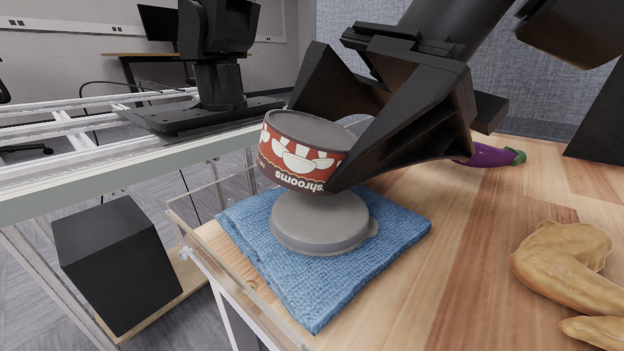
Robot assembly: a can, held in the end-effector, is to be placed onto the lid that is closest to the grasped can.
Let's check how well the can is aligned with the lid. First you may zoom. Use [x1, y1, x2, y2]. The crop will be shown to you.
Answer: [190, 130, 410, 350]
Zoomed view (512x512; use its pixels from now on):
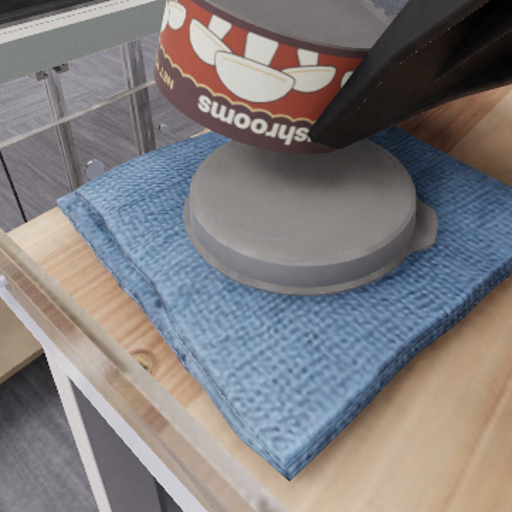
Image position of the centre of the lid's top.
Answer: (302, 180)
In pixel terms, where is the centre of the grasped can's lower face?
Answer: (262, 88)
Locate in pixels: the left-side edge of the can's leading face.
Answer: (155, 60)
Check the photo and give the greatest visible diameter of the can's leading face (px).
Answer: 219
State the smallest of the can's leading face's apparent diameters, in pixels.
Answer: 97
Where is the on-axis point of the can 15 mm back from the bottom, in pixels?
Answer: (276, 44)
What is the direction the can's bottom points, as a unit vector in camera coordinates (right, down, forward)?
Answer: [-0.29, 0.84, 0.45]
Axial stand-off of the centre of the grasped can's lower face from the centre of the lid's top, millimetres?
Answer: 17.0 mm
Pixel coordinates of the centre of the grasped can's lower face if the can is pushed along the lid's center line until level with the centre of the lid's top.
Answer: (263, 136)
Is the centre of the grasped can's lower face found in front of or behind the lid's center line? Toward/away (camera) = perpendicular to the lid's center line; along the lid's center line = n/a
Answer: behind
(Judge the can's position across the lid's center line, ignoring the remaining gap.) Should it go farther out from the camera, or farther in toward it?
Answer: Farther in toward the camera, 23.1 mm.
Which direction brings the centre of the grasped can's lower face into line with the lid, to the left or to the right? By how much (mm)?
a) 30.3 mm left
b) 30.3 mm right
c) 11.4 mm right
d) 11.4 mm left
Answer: c
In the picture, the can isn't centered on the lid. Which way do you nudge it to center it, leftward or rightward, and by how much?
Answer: Rightward, 11.4 mm
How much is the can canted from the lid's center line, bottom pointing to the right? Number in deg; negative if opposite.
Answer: -17
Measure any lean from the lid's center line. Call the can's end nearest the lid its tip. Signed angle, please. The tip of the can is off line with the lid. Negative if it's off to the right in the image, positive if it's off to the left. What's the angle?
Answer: 17°
